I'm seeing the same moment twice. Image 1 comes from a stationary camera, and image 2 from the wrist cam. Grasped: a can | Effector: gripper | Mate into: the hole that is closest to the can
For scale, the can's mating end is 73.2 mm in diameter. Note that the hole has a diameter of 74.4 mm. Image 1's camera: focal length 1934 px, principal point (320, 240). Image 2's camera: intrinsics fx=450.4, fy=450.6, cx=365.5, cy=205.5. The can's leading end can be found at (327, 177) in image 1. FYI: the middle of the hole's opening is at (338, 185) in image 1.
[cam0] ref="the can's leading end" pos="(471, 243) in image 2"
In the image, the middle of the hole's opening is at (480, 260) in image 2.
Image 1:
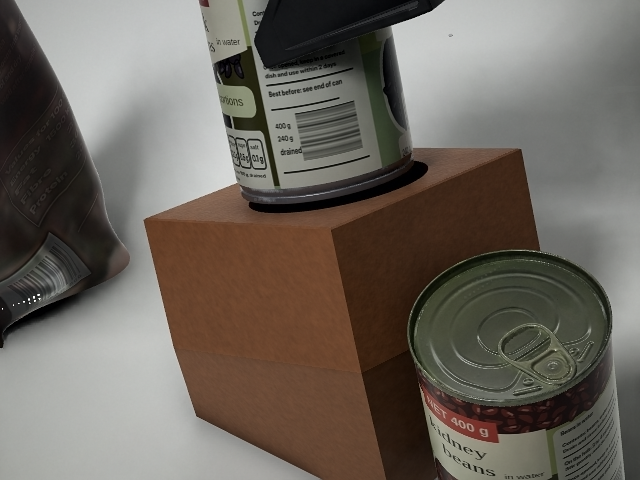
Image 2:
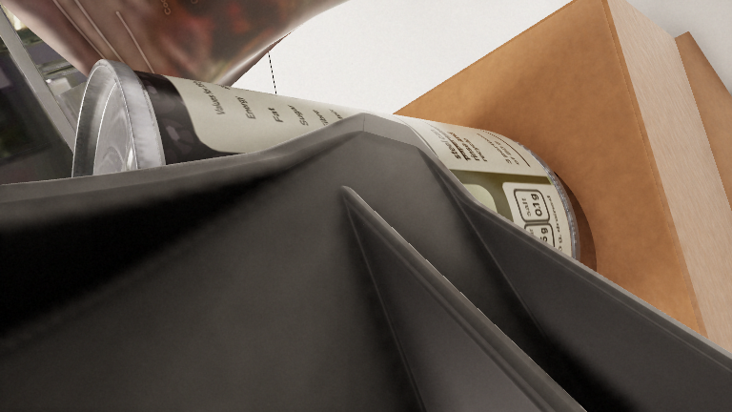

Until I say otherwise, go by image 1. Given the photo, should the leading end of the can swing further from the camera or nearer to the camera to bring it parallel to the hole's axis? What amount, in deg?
2° nearer
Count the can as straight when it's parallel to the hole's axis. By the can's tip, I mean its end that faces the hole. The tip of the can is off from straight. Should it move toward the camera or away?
toward
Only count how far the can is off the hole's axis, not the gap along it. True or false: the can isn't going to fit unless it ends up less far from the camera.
True
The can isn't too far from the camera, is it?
Yes, it is.
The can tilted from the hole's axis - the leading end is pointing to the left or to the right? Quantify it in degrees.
1° left
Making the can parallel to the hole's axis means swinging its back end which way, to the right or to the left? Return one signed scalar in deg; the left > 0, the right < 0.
1
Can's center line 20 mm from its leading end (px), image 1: (318, 130)
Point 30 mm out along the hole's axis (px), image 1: (323, 114)
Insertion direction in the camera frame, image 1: [0.20, 0.95, 0.23]
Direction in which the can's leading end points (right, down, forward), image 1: [0.19, 0.95, 0.27]
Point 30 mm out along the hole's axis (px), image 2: (416, 264)
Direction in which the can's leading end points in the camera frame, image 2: [0.78, 0.00, 0.63]
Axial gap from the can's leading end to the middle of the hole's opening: 3.3 mm
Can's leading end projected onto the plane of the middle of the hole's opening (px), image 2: (477, 243)
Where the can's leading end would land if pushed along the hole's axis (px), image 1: (329, 185)
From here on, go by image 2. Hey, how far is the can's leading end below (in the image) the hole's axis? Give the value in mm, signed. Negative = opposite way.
-5.4
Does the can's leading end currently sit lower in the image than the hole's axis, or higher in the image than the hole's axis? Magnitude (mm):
5.4 mm higher
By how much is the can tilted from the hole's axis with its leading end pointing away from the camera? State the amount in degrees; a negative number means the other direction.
0
